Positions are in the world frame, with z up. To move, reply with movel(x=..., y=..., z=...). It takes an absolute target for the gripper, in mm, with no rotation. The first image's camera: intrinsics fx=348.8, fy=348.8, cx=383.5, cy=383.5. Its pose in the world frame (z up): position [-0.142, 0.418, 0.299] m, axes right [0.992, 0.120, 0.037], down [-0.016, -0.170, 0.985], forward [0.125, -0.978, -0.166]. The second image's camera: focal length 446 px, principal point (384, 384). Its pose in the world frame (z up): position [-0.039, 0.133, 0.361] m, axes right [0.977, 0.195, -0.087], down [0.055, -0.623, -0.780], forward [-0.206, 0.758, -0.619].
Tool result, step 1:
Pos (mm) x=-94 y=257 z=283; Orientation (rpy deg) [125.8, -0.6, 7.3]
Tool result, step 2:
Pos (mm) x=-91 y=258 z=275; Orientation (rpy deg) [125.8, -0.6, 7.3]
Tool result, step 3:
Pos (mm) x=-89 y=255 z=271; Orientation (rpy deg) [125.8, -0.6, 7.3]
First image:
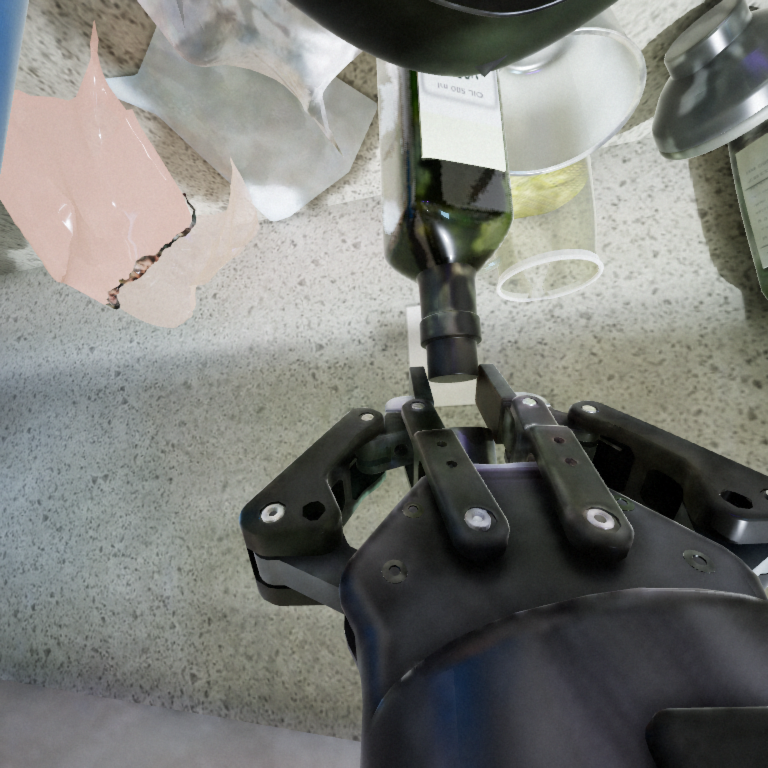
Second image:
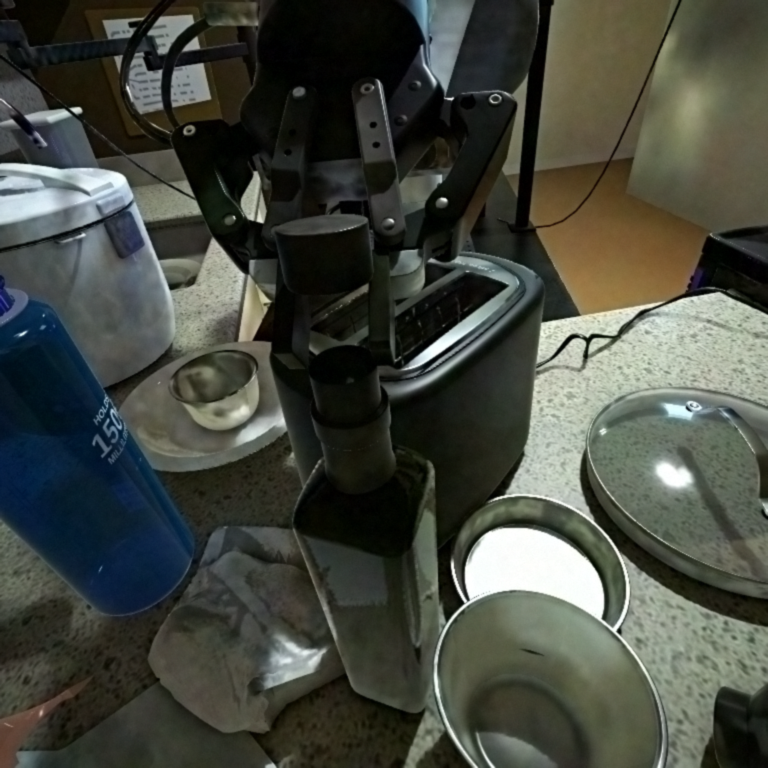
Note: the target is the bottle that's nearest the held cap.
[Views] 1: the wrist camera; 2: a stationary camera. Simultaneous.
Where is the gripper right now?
x=-89 y=255 z=271
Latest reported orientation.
[125.8, -0.6, 7.3]
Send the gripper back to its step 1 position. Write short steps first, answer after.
Now at x=-89 y=255 z=271
Move by x=-5 y=2 z=12
x: -89 - 5 = -94
y: 255 + 2 = 257
z: 271 + 12 = 283
Answer: movel(x=-94, y=257, z=283)
